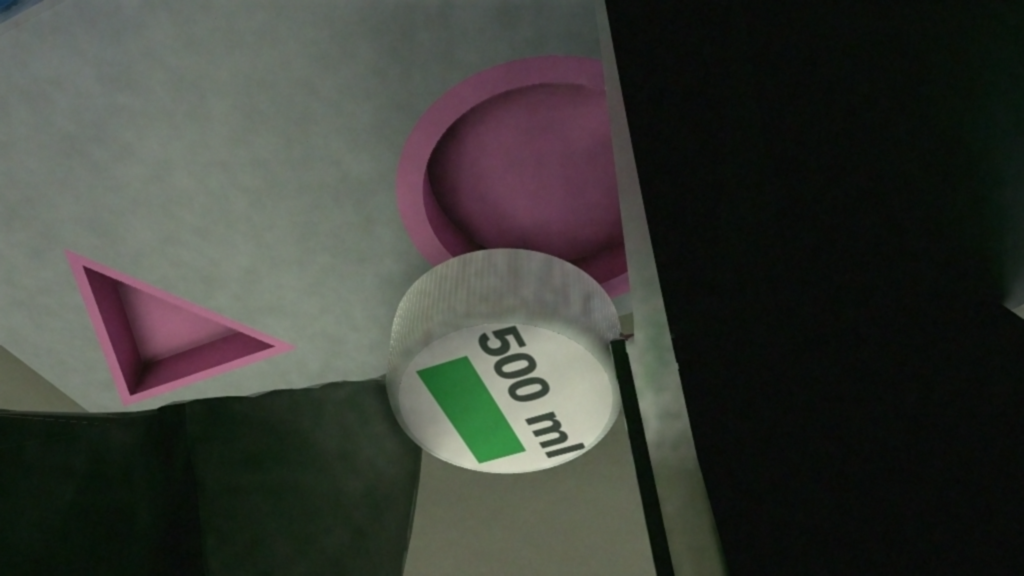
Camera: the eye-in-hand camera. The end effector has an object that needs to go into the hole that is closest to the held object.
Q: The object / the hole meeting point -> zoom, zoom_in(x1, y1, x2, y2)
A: zoom_in(190, 0, 730, 540)
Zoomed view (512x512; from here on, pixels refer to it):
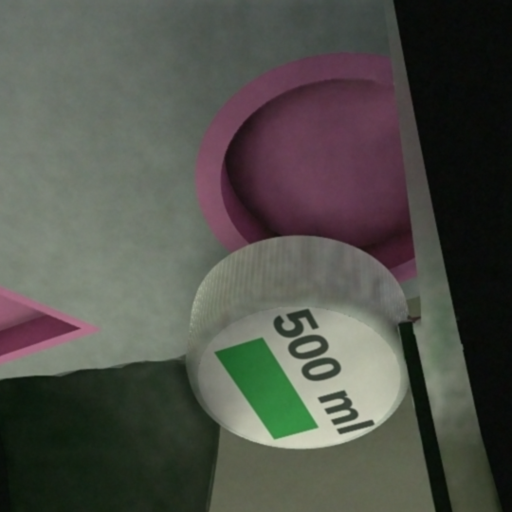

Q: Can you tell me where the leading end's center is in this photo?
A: (300, 322)

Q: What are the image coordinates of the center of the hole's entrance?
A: (343, 188)

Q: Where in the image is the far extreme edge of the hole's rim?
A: (342, 277)

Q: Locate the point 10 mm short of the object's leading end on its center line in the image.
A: (299, 370)

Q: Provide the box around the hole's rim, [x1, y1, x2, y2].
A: [220, 78, 467, 276]

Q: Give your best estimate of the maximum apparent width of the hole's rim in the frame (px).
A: 247 px

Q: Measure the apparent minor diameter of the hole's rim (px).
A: 197 px

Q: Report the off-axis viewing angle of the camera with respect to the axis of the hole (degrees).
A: 37°

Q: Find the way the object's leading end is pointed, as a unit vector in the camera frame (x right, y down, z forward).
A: [0.01, -0.63, 0.78]

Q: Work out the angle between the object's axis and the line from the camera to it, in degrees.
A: 42°

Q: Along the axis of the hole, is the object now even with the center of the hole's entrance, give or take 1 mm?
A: no

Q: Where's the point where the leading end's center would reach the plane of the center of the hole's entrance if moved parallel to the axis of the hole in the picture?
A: (301, 259)

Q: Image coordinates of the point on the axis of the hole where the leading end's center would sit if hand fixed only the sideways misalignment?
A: (346, 250)

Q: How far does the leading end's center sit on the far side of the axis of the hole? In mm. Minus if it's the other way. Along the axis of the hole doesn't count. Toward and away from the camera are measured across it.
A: 14.5

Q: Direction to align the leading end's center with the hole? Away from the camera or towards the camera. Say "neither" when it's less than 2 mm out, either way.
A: towards

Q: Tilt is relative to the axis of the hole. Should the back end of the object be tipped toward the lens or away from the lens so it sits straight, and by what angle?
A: Away from the lens, 5°
